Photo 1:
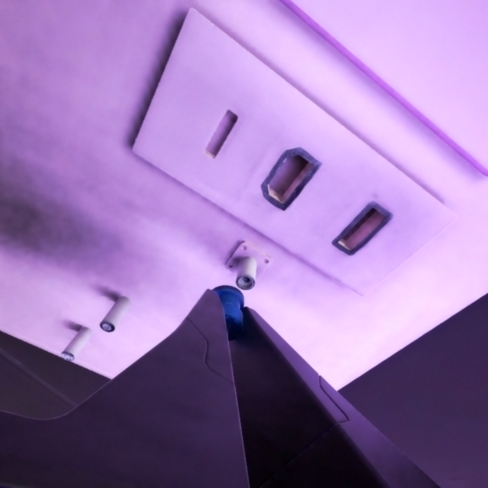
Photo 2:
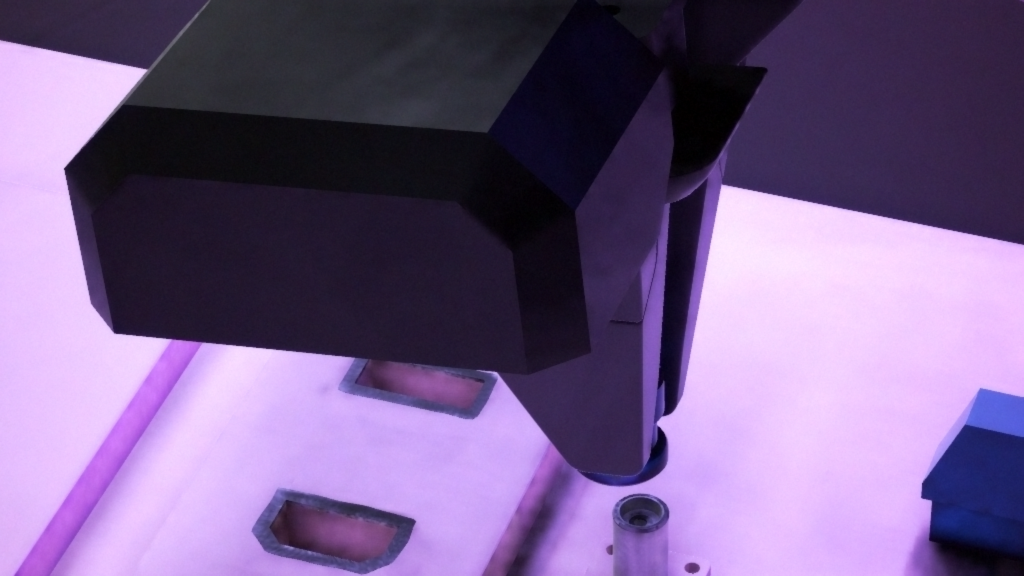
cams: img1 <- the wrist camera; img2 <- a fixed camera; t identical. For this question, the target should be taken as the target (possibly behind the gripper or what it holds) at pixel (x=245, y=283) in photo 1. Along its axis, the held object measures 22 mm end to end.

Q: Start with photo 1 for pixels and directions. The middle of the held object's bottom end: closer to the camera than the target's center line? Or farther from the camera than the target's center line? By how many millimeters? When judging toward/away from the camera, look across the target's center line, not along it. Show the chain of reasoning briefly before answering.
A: Photo 1: leading end at (225, 298), target at (245, 283)
Photo 2: leading end at (620, 459), target at (640, 511)
Let g be the gap along the axis, d the offset away from photo 1's camera, and s the offset to the right in photo 1
s ≈ -6.5 mm
In photo 1 it looks 6.8 mm out along the axis: 0.62 g + 0.78 d + 0.03 s = 6.8
In photo 2 it looks -3.0 mm across the axis (right is positive): 0.99 d - 0.11 s = -3.0
Solving: g = 16.0 mm, d = -3.8 mm
Final answer: closer, 3.8 mm
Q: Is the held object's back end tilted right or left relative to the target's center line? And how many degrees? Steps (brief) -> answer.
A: Leading end at (225, 298)
10 mm back along its center line: (224, 318)
If it were straight, that would be at (221, 318)
The difference has a component of 2.8 px right
At about 2.91 px/mm, that's 2.8 / 2.91 = 1.0 mm
Its back end leans asin(1.0 / 10) = 6° that way, so its leading end points left
Final answer: right, 6 degrees
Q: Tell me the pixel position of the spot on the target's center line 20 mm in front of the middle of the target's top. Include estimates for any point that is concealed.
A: (240, 316)
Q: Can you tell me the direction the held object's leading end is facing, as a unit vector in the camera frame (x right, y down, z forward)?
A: [0.00, -0.51, 0.86]
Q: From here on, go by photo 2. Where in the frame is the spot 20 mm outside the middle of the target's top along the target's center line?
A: (641, 407)
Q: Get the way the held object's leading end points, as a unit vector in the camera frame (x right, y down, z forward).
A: [0.03, 0.84, 0.55]
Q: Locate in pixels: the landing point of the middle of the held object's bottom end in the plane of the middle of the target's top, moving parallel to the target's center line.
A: (619, 542)
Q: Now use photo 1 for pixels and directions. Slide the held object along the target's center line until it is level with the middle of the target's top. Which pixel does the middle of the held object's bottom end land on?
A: (231, 273)
